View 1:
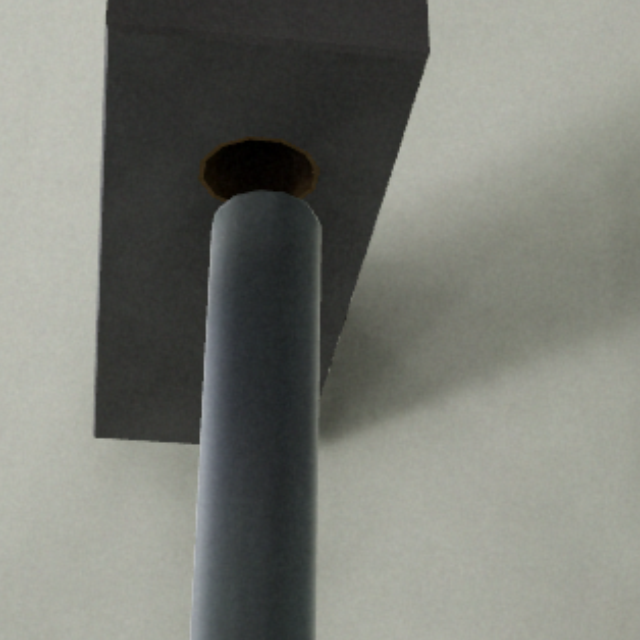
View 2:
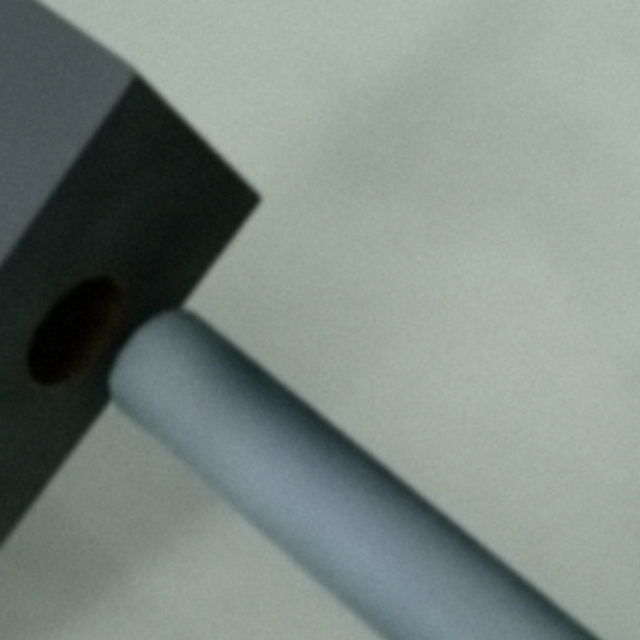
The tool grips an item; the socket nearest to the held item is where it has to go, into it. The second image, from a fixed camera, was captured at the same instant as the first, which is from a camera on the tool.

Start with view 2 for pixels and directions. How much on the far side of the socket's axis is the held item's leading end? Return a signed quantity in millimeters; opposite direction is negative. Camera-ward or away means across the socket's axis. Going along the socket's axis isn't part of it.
0.4

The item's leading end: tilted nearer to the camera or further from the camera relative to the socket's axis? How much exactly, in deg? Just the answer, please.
1° further

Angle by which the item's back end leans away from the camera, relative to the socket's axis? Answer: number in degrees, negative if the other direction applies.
-1

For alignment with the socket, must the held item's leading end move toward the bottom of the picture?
yes
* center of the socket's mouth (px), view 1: (259, 174)
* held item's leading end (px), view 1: (266, 215)
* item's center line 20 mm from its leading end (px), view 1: (259, 411)
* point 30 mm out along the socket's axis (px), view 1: (253, 462)
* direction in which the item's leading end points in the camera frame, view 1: [0.02, -0.89, 0.46]
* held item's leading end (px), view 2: (147, 353)
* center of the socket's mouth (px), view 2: (75, 332)
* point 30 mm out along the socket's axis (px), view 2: (347, 557)
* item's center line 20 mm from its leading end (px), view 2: (328, 505)
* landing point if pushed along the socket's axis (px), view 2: (95, 311)
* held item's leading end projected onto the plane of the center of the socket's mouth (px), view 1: (267, 160)

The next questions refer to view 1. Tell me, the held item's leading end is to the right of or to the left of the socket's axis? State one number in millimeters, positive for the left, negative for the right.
-0.8

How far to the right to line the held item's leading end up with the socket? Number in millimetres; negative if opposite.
-0.8

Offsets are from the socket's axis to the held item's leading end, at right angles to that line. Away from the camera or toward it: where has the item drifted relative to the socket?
Toward it
